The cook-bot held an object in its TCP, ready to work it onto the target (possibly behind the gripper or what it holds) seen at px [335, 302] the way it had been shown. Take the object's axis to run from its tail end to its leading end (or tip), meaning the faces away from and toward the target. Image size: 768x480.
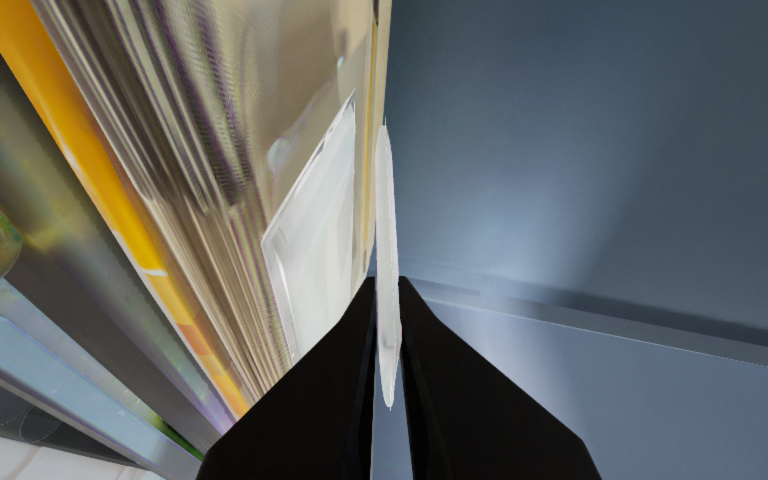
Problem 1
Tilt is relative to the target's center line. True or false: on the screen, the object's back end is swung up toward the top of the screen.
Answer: True

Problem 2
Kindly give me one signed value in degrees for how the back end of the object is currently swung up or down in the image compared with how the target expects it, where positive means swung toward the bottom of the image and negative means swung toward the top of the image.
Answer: -13°

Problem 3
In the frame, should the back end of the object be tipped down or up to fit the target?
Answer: down

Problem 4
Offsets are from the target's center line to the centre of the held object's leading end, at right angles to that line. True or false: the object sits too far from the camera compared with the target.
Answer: True

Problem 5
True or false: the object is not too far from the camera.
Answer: False
